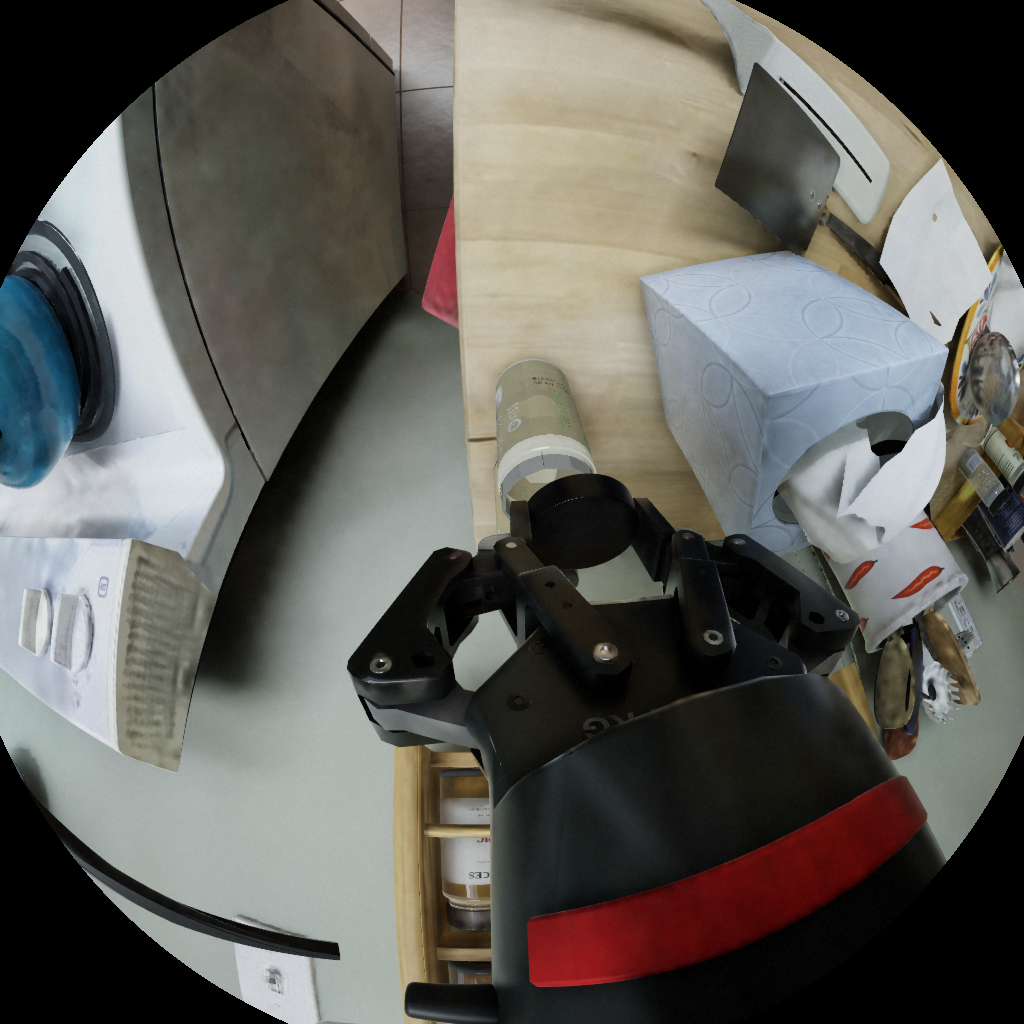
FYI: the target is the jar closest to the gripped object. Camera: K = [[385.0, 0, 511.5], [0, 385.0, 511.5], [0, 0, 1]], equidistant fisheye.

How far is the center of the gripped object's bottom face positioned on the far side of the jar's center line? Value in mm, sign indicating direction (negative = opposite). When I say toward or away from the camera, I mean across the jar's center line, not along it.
5
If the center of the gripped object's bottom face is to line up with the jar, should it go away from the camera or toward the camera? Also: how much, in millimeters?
toward, 5 mm
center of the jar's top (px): x=551, y=502
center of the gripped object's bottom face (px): x=578, y=514
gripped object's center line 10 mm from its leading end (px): x=582, y=532
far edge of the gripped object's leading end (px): x=583, y=547
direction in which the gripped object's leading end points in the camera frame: [-0.06, -0.73, 0.68]
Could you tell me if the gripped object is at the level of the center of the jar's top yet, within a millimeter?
no
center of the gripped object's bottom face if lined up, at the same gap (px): x=552, y=512
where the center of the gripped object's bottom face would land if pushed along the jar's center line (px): x=576, y=505
